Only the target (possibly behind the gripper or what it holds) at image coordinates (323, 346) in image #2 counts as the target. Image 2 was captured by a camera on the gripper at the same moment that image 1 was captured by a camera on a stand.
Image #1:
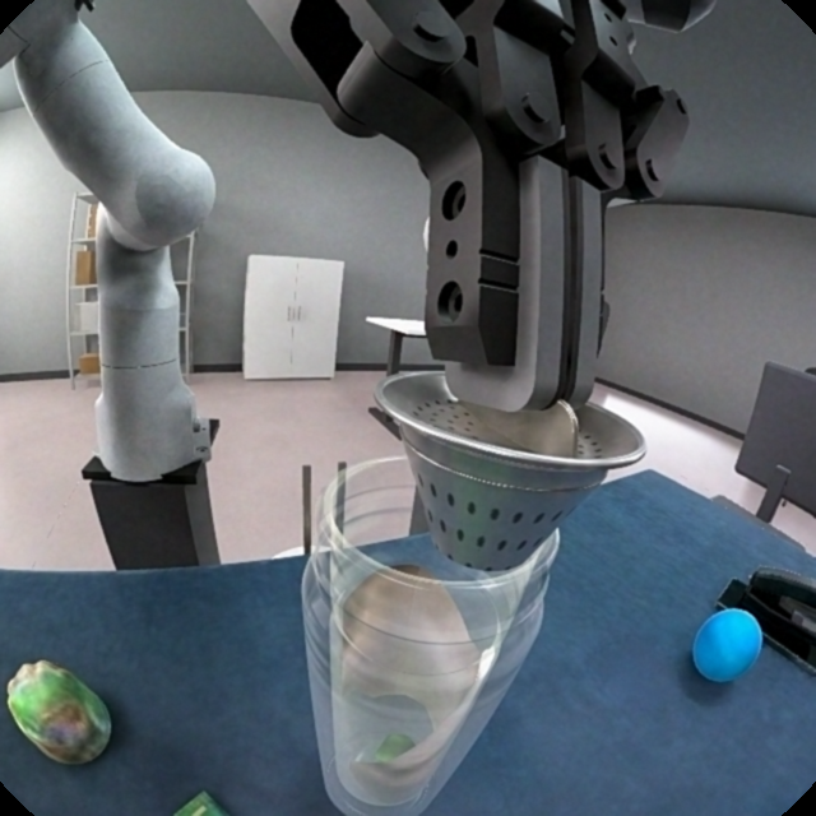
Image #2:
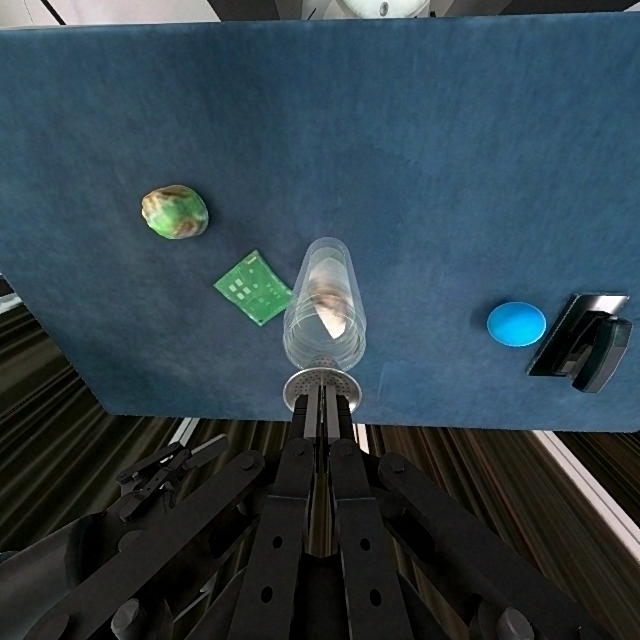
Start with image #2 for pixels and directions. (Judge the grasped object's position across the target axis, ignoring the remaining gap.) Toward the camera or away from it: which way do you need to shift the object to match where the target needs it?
Toward
